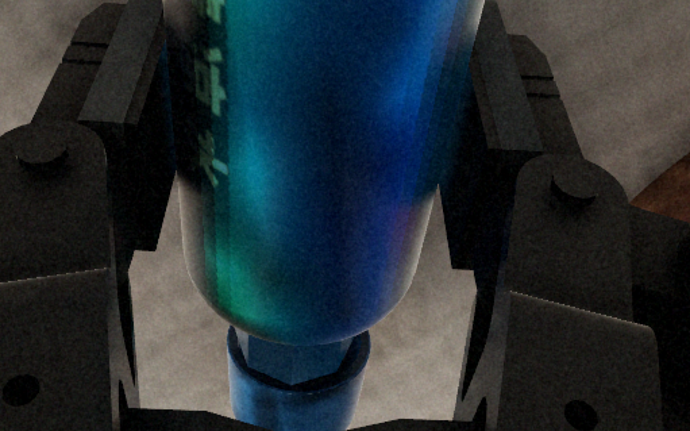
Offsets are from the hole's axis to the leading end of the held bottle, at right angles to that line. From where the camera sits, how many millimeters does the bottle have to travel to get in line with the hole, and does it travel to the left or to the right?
1.0 mm, to the right
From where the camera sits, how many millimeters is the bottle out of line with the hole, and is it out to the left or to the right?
1.0 mm, to the left
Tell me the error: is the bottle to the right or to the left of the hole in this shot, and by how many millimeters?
To the left, 1.0 millimeters
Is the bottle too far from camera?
No
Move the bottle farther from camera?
Yes
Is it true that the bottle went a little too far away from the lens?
No
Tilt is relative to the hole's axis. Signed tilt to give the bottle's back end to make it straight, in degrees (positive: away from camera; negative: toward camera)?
+10.5°
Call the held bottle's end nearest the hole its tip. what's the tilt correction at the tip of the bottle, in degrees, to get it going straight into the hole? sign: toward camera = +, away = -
+10.5°
